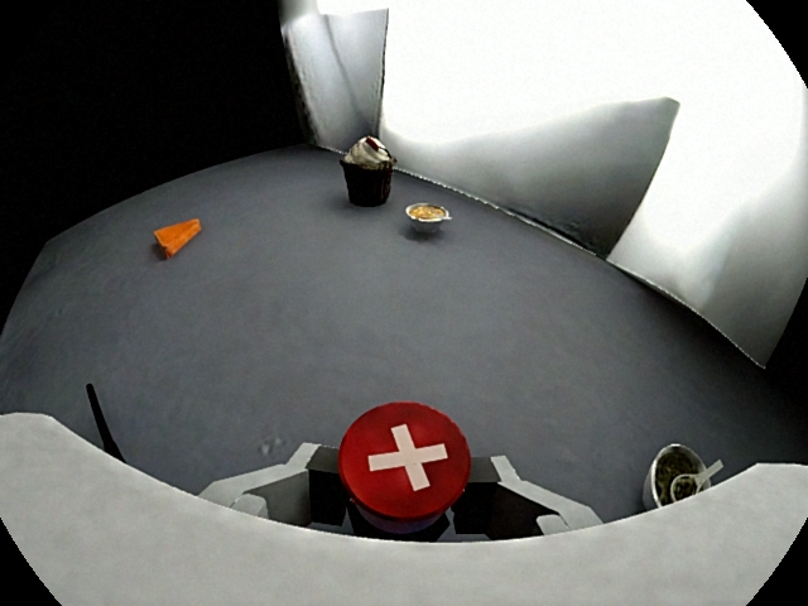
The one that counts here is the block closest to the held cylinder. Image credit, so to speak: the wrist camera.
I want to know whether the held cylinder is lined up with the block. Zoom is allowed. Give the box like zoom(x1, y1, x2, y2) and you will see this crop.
zoom(280, 360, 520, 600)
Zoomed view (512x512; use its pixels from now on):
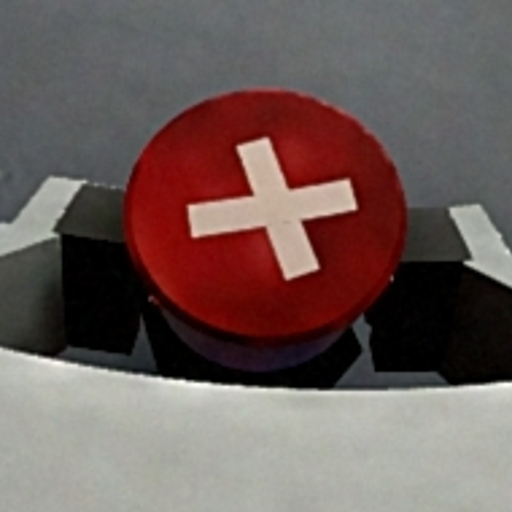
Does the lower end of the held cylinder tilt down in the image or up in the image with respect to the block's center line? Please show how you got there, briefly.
Lower end at [258, 272]
30 mm back along its center line: [266, 208]
If it were straight, that would be at [266, 198]
The difference has a component of 10.6 px down in the image
At about 8.26 px/mm, that's 10.6 / 8.26 = 1.3 mm
Its upper end leans asin(1.3 / 30) = 2° that way, so its lower end points up in the image
Final answer: Up
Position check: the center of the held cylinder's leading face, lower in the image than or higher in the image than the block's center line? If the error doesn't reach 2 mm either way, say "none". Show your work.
Lower end at [258, 272], block at [250, 333]
Gap along the axis ≈ 2.4 mm
Pushed straight on, it lands at [258, 276]
Its miss has a component of 56.6 px up in the image
Scale that way ≈ 6.22 px/mm
Offset = 56.6 / 6.22 = 9.1 mm
Final answer: Higher
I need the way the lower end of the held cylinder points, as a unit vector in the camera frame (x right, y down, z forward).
[-0.03, 0.73, 0.68]
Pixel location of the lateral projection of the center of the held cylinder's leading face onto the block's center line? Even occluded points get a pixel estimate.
[251, 330]
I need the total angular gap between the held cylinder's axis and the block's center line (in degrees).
2
